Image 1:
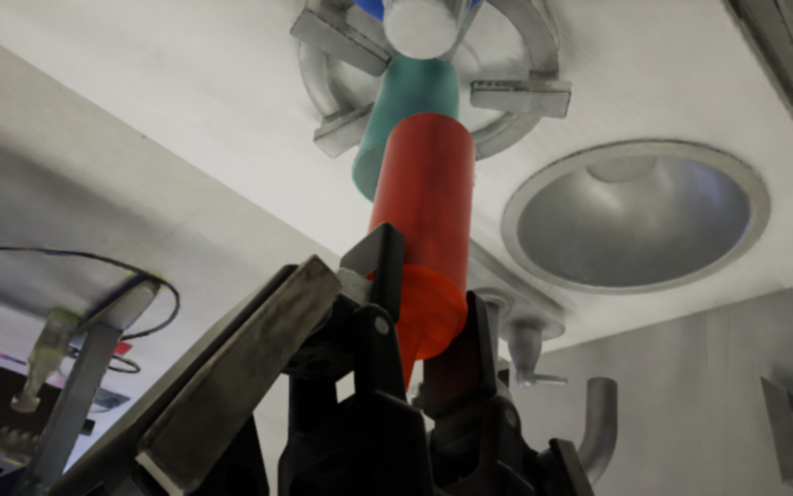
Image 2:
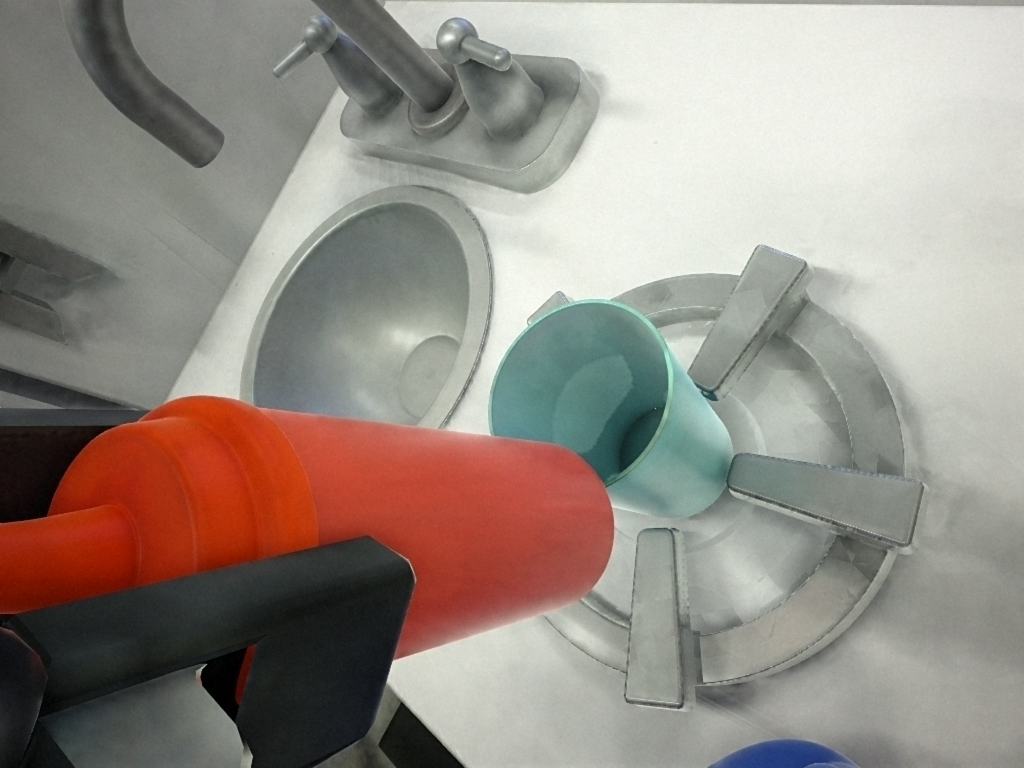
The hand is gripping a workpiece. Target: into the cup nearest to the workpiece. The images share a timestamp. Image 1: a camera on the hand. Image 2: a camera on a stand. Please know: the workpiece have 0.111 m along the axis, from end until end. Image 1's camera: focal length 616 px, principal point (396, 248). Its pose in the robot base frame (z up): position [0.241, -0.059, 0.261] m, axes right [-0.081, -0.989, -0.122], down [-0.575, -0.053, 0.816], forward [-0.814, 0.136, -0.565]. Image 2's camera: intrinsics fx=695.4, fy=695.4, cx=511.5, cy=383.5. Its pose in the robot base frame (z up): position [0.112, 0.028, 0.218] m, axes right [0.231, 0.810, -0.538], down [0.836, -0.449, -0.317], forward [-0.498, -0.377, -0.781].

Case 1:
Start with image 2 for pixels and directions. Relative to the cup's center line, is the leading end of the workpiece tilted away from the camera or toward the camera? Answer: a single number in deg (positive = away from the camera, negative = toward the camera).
+8

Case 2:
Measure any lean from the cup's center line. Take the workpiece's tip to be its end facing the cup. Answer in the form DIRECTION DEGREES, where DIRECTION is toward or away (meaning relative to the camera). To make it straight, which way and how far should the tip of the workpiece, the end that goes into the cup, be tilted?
toward 8
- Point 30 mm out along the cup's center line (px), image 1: (397, 234)
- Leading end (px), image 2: (539, 524)

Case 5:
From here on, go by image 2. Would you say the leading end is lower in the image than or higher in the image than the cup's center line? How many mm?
Lower, 29.7 mm
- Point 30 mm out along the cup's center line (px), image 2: (504, 348)

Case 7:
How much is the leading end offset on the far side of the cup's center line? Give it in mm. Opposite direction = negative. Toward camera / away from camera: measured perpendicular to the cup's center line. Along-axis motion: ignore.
-12.9
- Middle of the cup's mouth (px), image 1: (406, 180)
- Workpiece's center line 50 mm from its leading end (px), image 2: (387, 537)
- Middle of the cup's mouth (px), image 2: (573, 393)
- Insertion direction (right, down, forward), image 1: [0.12, -0.82, 0.56]
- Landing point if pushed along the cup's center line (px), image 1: (433, 132)
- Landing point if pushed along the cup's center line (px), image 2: (560, 531)
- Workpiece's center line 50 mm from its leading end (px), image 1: (418, 234)
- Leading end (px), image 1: (430, 149)

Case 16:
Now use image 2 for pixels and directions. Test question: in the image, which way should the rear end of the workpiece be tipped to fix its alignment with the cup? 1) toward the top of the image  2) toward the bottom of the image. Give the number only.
1
